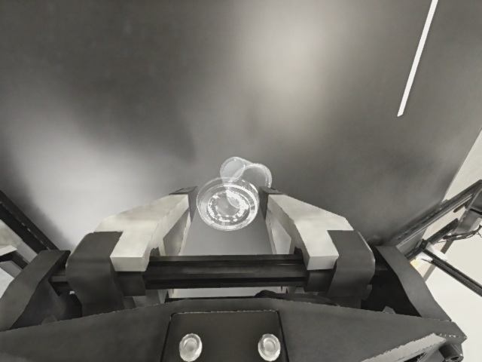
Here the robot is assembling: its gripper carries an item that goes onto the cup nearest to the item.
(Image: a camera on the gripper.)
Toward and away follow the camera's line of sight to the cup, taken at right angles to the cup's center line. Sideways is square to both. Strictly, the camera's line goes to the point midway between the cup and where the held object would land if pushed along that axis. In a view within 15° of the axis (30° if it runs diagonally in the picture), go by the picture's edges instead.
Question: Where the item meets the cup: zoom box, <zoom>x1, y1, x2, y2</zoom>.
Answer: <zoom>130, 110, 300, 280</zoom>
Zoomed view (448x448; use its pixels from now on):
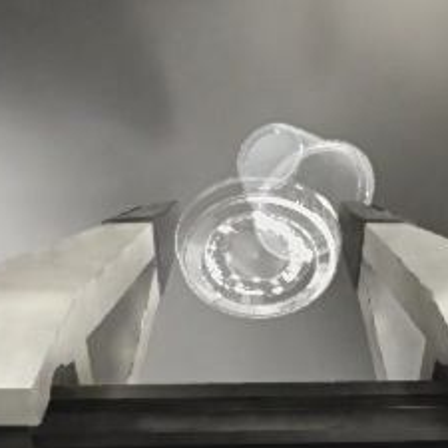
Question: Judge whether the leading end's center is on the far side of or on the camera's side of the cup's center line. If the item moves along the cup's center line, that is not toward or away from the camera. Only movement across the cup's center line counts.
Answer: camera's side
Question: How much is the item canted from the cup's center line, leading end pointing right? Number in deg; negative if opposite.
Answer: 21
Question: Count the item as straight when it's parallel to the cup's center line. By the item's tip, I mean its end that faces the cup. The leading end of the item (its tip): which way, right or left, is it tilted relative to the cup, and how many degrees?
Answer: Right, 21°
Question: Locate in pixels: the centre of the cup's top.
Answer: [318, 204]
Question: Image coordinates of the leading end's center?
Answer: [259, 245]
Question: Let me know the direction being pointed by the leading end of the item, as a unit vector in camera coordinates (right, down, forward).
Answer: [-0.05, -0.53, 0.85]
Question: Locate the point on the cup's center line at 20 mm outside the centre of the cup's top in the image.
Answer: [351, 238]
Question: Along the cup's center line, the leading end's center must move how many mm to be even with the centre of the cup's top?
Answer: 11.9 mm
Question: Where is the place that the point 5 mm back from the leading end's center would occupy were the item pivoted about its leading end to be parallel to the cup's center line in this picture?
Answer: [266, 255]
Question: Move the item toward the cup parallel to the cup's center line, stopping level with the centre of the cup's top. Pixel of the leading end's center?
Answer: [243, 223]
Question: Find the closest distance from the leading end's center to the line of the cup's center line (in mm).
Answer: 25.8
